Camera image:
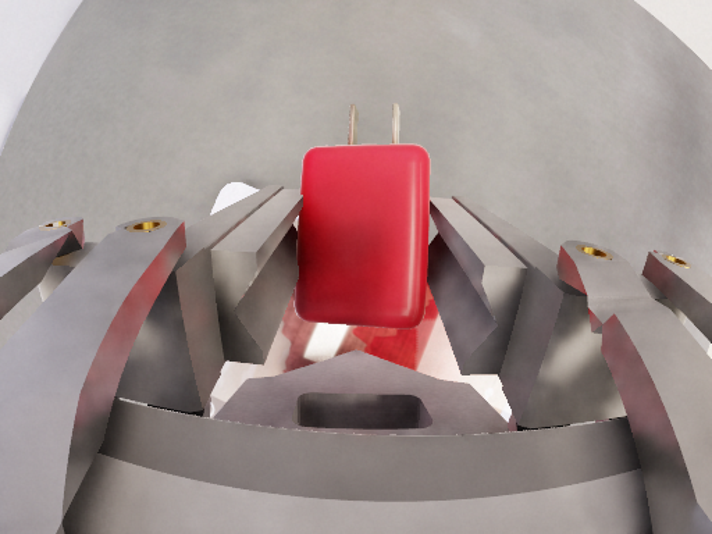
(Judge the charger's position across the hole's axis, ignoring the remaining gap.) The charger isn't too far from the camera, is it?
Yes, it is.
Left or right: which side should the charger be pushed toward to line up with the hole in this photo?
right
